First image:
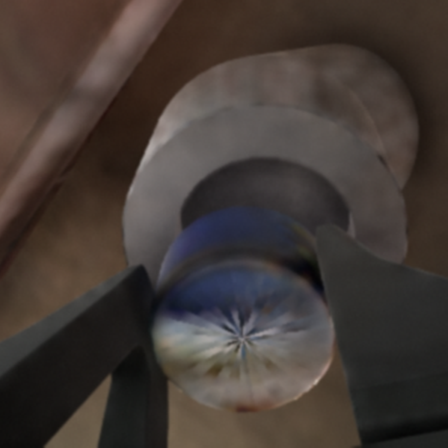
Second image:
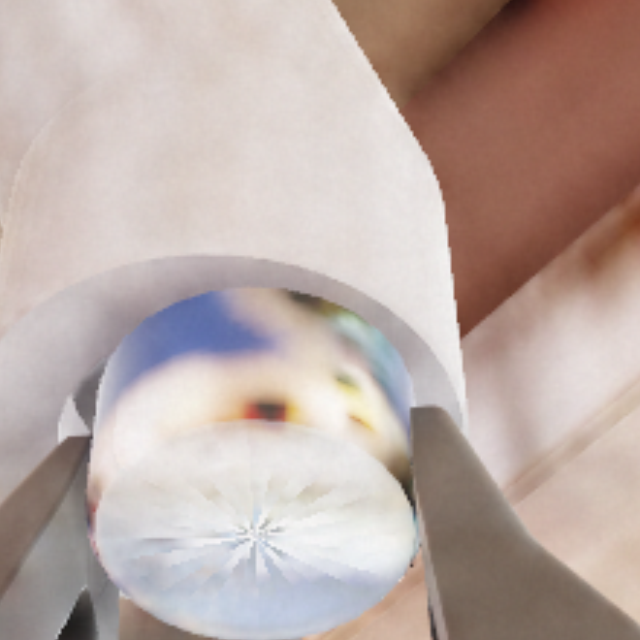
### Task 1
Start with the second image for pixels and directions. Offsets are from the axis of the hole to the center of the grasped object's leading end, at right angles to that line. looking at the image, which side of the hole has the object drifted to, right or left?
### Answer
right
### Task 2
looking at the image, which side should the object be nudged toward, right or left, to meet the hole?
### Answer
left
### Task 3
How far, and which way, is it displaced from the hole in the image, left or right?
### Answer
3.7 mm right
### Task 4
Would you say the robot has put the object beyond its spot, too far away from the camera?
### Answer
No
